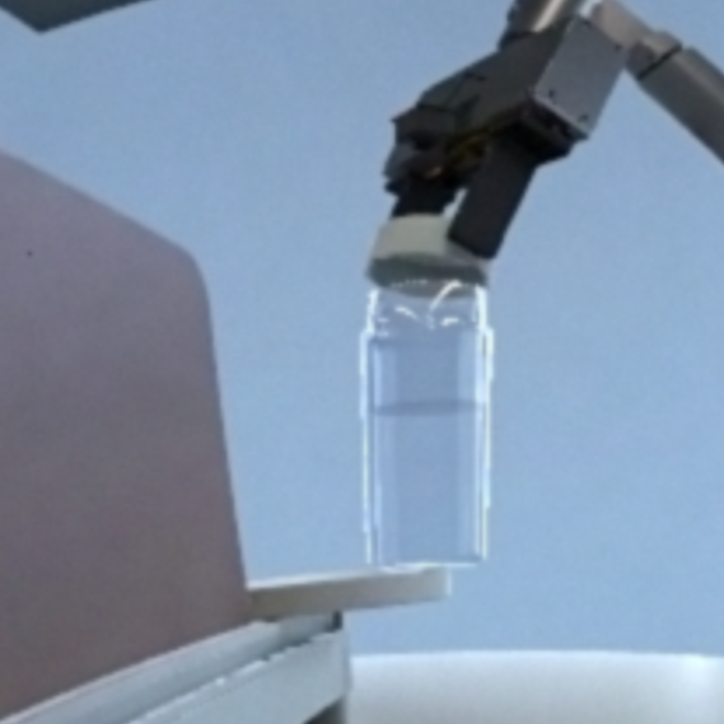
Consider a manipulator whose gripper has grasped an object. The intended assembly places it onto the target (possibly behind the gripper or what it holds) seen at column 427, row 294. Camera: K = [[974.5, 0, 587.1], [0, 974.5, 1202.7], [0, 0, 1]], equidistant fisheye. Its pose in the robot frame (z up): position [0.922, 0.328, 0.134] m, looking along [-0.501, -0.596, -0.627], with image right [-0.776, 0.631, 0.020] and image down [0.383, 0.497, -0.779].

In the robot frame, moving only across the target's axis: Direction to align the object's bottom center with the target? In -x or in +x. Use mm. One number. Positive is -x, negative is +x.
0

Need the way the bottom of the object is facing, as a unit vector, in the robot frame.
[0.23, 0.05, -0.97]

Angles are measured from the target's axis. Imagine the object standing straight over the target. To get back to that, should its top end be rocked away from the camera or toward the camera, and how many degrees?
Toward the camera, 9 degrees.

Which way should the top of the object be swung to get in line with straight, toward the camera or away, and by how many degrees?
Toward the camera, 9°

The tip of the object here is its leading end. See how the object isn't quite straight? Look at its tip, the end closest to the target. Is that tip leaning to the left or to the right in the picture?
Left

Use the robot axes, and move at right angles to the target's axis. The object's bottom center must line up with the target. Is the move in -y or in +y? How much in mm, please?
Hard to tell from this view: somewhere between 9 mm -y and 6 mm +y. I'd look again from closer, or from another side.

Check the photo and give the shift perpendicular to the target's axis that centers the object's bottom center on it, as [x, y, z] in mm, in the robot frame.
[0.3, 1.2, 0.0]

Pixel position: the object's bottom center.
[427, 277]

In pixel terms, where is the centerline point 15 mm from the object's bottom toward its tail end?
[432, 256]

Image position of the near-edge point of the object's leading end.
[429, 253]

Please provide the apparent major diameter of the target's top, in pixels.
118

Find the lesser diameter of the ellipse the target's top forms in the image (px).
26

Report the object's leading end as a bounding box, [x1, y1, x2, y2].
[364, 252, 489, 300]

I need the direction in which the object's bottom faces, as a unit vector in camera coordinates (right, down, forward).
[-0.17, 0.87, 0.46]

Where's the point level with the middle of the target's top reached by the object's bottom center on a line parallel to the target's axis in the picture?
[427, 295]
